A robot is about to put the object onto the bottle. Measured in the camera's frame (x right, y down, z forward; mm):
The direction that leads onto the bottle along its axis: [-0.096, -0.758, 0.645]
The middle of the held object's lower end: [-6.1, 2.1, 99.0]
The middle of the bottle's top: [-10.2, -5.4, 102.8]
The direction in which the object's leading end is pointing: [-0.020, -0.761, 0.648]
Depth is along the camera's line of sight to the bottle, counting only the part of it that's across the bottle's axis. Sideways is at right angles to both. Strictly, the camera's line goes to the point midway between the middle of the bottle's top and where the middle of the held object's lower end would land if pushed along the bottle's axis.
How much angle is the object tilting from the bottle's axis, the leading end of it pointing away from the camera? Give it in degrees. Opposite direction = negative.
-0.1
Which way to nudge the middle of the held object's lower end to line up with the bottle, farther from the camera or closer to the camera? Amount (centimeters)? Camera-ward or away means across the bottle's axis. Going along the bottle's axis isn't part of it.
Closer, 0.2 cm
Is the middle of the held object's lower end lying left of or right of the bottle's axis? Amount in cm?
Right, 0.3 cm
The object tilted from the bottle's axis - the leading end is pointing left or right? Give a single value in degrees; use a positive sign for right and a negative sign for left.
4.4
